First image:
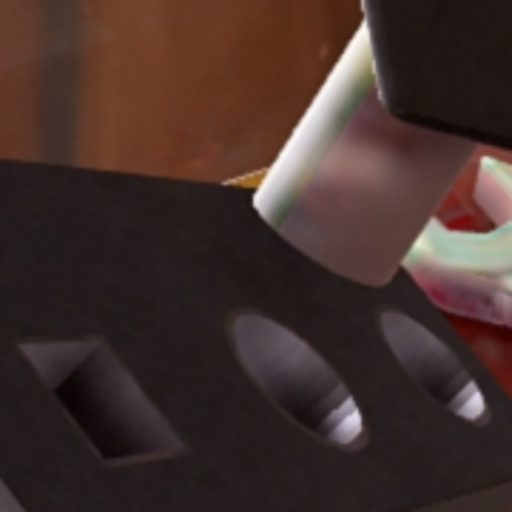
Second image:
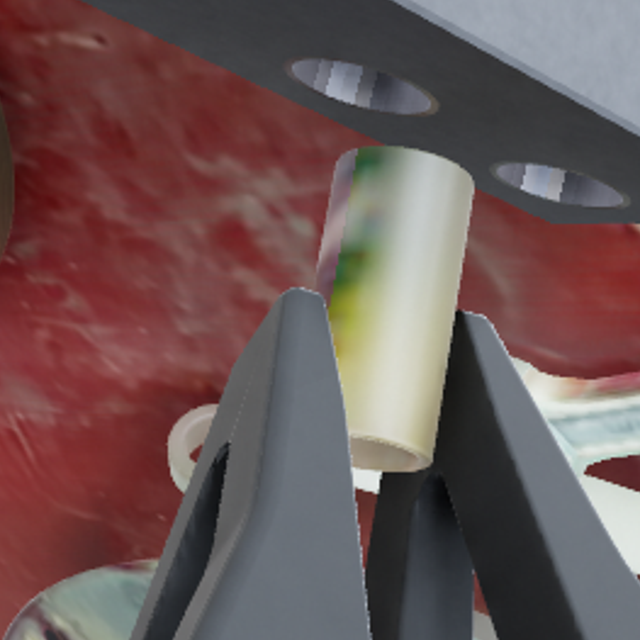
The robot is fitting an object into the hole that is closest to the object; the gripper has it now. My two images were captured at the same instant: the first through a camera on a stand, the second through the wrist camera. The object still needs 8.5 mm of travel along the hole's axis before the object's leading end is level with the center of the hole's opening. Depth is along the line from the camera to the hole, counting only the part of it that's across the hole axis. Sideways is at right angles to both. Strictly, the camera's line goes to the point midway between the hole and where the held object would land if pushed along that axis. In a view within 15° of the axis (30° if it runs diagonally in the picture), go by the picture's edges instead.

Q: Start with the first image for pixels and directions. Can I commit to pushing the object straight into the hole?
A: Not yet. Tilt the object's tail end 11° down in the image, pivoting on its leading end. Move the object 0.007 m down in the image and 0.004 m toward the camera. Then push it straight in.
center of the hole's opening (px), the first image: (298, 378)
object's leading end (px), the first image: (321, 239)
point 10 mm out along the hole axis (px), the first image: (381, 298)
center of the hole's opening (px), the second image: (361, 87)
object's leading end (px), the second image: (405, 175)
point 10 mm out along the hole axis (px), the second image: (334, 184)
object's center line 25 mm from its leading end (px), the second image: (362, 430)
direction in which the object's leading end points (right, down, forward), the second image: [0.15, -0.94, 0.29]
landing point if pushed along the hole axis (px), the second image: (427, 90)
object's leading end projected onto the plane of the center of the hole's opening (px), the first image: (254, 306)
